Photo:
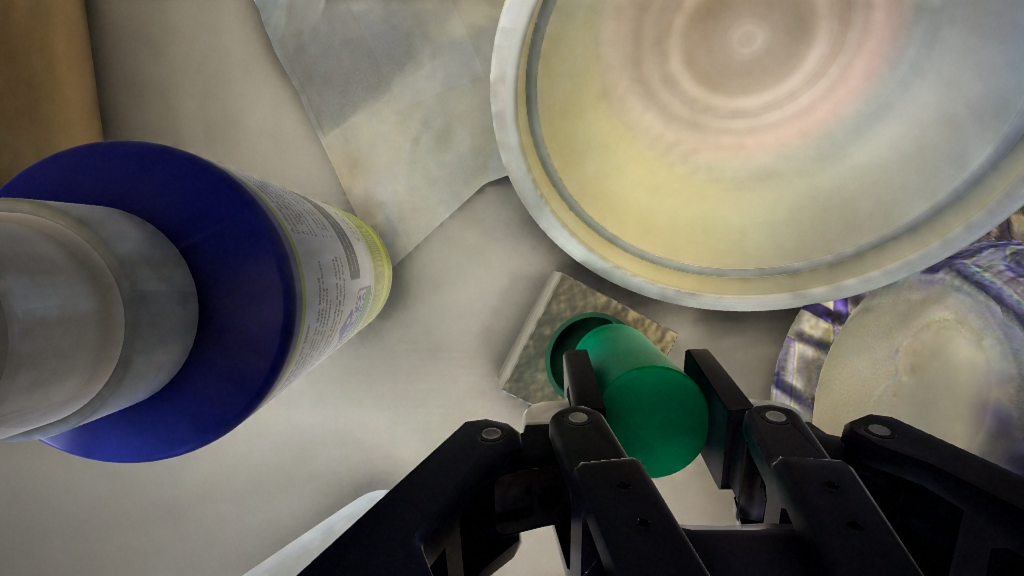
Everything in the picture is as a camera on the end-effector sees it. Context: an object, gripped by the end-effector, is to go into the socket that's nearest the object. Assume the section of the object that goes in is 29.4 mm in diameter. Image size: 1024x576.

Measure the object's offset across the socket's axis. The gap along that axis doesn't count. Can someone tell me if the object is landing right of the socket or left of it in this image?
It's landing right of it.

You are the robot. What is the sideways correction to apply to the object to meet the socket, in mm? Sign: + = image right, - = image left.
-6.1 mm

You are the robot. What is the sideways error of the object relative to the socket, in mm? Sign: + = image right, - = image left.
+6.1 mm

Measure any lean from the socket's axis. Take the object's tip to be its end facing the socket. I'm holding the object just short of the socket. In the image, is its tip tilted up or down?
Up

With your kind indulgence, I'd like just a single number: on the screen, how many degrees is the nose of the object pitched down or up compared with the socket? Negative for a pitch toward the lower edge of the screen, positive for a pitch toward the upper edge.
+3°

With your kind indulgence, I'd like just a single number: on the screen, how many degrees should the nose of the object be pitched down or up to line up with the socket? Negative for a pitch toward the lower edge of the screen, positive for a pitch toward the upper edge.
-3°

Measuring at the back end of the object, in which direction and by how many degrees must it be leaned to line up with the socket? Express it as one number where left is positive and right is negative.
-6°
